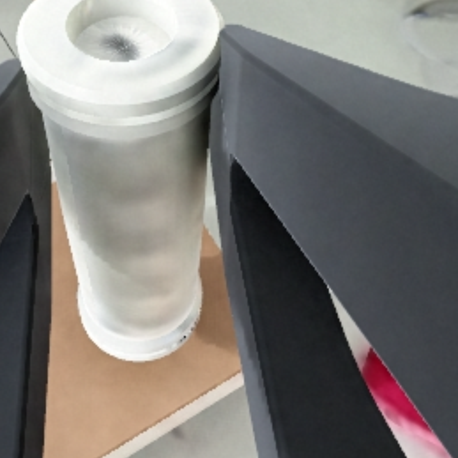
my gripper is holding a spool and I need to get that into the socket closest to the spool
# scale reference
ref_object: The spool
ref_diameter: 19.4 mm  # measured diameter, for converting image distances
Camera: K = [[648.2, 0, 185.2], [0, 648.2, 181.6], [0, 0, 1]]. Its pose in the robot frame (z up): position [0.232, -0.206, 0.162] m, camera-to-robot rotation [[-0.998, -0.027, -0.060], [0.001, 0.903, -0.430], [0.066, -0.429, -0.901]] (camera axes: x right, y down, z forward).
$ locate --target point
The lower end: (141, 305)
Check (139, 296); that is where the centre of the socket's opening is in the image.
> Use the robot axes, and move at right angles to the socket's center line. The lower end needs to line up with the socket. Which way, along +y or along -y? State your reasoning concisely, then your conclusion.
Move right ≈ -0.3 mm, along [-1.00, 0.00, 0.00]
Move toward the bottom of the picture ≈ -5.1 mm, along [0.00, 1.00, 0.00]
y: -0.3 × 0.0 + -5.1 × 1.0 = -5.1 mm
=> -y
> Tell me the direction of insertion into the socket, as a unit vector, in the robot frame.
[0.00, 0.00, -1.00]
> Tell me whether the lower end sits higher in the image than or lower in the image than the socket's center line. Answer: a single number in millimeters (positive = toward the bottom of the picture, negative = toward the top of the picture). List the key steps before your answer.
Lower end at (141, 305), socket at (139, 296)
Gap along the axis ≈ 13.0 mm
Pushed straight in, it lands at (140, 324)
Its miss has a component of 27.9 px toward the bottom of the picture
Scale that way ≈ 5.43 px/mm
Offset = 27.9 / 5.43 = 5.1 mm
=> 5.1
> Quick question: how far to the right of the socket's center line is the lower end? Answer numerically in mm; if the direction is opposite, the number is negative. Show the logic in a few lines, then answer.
Lower end at (141, 305), socket at (139, 296)
Gap along the axis ≈ 13.0 mm
Pushed straight in, it lands at (140, 324)
Its miss has a component of 1.8 px right
Scale that way ≈ 5.51 px/mm
Offset = 1.8 / 5.51 = 0.3 mm
=> 0.3
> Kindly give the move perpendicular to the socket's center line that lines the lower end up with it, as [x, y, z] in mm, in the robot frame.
[0.3, -5.1, 0.0]
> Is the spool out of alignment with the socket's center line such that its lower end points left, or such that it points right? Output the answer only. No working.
Right
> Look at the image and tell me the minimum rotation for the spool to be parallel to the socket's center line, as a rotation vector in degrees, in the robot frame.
[-12, -2, 0]
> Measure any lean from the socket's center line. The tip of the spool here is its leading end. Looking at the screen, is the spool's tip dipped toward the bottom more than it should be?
Yes
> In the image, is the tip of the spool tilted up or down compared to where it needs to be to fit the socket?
down
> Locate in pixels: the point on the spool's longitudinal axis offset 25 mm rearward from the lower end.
(135, 218)
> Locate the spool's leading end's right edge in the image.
(200, 305)
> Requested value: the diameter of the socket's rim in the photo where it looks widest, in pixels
125
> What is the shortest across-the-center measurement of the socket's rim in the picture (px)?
121
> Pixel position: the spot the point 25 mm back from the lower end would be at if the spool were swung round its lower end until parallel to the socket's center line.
(141, 255)
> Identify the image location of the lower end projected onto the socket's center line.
(140, 275)
